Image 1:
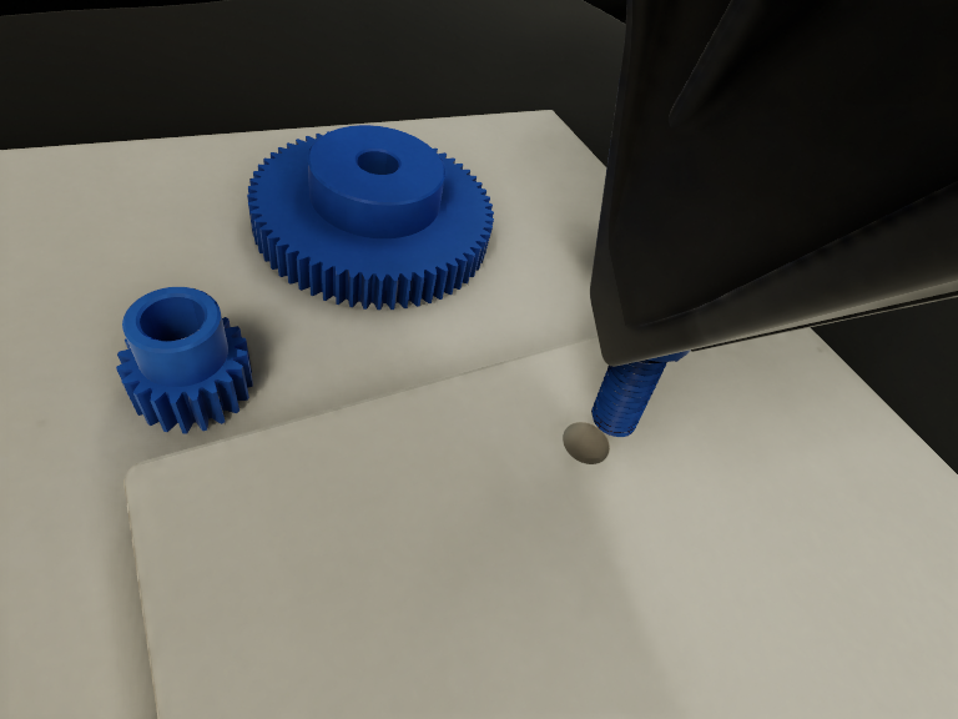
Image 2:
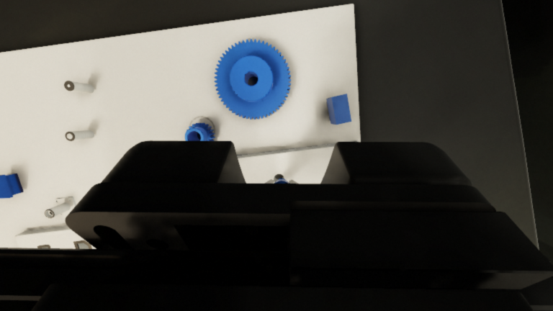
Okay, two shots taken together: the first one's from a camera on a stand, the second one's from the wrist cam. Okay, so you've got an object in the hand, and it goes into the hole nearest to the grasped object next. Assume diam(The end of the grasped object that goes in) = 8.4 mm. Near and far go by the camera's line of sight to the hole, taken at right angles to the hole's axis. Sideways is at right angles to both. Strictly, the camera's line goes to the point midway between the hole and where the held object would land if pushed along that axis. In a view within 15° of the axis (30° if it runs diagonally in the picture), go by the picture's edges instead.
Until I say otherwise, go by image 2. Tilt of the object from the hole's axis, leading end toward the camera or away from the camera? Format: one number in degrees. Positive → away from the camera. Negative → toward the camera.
8.3
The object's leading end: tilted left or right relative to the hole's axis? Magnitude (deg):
1.0° right
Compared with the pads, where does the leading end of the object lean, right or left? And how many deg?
Hard to tell from this view: probably between 27.0° left and 54.0° right. A closer look or another angle would help.
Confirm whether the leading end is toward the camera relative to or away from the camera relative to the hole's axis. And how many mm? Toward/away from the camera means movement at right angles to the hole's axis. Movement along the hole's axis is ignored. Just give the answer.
1 mm away
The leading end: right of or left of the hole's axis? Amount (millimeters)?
2 mm right
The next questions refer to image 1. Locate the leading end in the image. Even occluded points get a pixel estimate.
(613, 419)
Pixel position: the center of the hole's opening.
(586, 442)
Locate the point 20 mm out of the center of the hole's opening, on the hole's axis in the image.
(626, 379)
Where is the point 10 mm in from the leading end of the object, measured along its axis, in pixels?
(629, 380)
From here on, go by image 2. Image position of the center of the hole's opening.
(279, 179)
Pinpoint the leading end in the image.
(281, 183)
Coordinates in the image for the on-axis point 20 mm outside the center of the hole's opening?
(279, 186)
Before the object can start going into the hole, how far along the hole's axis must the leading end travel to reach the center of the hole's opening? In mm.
8 mm
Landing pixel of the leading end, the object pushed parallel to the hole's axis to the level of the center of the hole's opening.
(281, 179)
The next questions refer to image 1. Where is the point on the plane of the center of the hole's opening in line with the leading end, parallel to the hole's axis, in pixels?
(597, 443)
